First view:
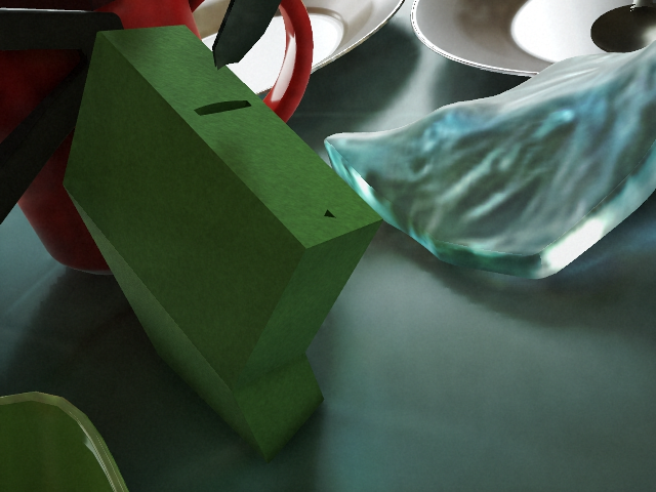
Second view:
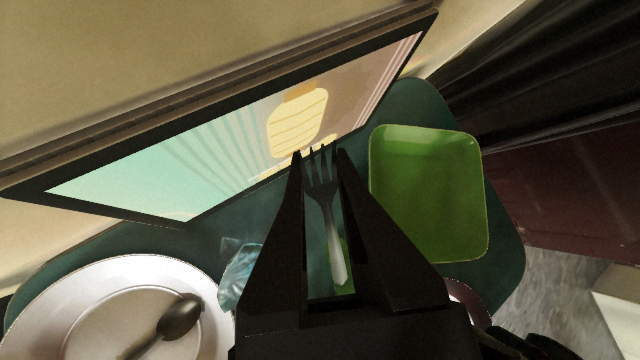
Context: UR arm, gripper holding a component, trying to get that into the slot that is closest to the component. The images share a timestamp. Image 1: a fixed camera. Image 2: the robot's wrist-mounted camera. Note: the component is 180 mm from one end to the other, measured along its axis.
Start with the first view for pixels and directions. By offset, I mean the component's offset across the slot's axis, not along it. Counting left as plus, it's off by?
2.5 mm
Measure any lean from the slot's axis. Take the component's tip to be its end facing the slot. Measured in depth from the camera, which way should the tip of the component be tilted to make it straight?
Toward the camera
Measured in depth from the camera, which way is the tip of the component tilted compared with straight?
Away from the camera
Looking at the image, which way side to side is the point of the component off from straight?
Left
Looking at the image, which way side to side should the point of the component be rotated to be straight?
Right
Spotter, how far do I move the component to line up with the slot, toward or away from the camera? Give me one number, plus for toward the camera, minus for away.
+7.3 mm
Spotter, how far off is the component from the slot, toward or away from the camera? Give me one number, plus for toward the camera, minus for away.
-7.3 mm
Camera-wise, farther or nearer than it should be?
Farther
